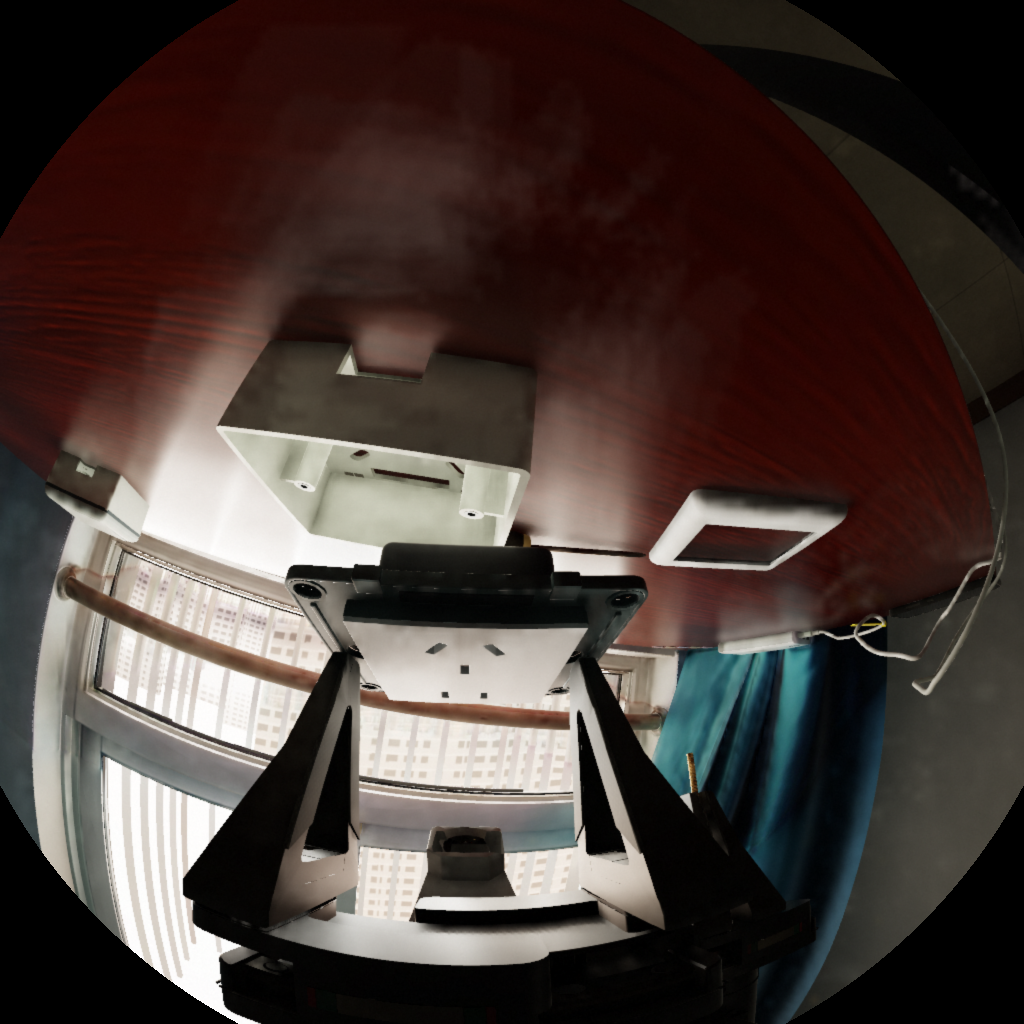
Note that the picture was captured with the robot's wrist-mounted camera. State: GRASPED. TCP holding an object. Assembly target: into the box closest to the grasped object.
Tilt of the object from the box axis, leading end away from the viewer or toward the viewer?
Away

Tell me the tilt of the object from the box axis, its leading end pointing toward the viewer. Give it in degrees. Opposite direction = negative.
-19.6

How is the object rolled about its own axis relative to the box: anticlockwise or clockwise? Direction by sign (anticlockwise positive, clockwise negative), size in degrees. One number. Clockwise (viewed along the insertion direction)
2.3

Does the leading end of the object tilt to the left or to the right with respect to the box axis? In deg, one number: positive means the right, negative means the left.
-3.9

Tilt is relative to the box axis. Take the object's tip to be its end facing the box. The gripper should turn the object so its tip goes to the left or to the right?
So the tip goes to the right.

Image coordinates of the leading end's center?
x=466, y=591

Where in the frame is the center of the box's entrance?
x=379, y=513

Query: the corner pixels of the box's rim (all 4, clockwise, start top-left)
x=221, y=429, x=522, y=473, x=491, y=566, x=309, y=533

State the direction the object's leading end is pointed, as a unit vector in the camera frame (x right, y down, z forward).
[-0.04, -0.75, 0.66]

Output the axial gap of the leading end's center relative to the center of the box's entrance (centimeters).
2.1

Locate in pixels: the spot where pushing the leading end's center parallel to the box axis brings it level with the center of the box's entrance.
x=475, y=529
